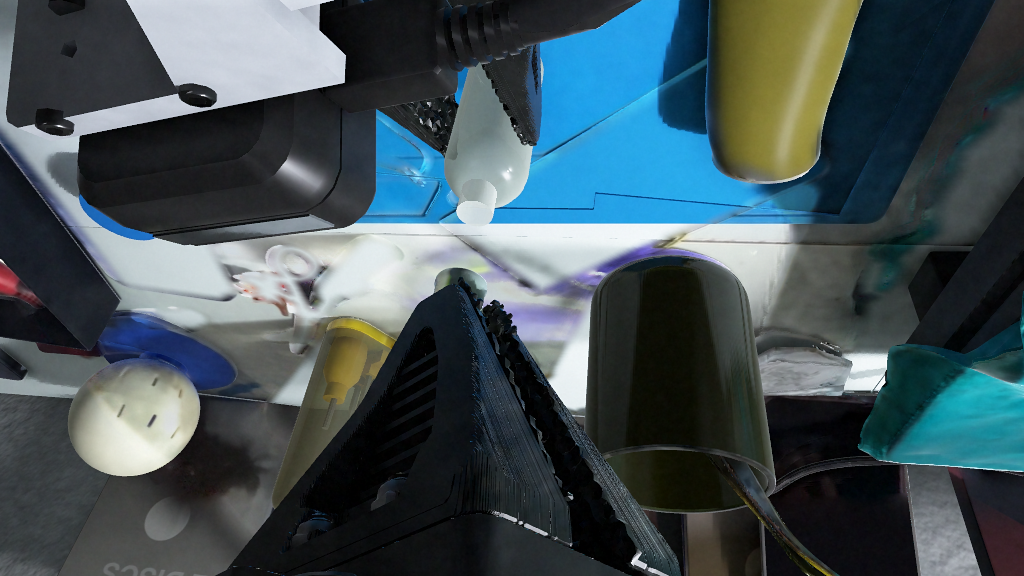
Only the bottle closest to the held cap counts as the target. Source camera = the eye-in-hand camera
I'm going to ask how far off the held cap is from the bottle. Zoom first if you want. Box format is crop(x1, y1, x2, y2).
crop(390, 180, 530, 320)
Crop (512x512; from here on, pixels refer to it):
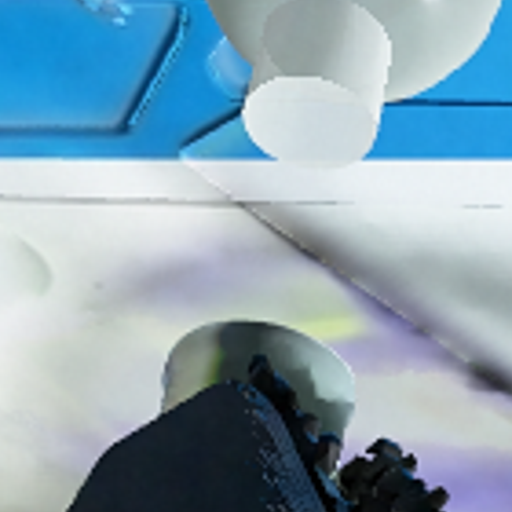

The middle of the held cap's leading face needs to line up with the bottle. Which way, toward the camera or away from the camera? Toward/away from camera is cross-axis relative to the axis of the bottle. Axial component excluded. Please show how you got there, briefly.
Leading end at (261,379), bottle at (309,124)
Gap along the axis ≈ 21.9 mm
Pushed straight on, it lands at (305,169)
Its miss has a component of 44.4 px away from the camera
Scale that way ≈ 8.26 px/mm
Offset = 44.4 / 8.26 = 5.4 mm
=> toward

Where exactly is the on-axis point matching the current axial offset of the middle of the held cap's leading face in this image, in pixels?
(263,337)
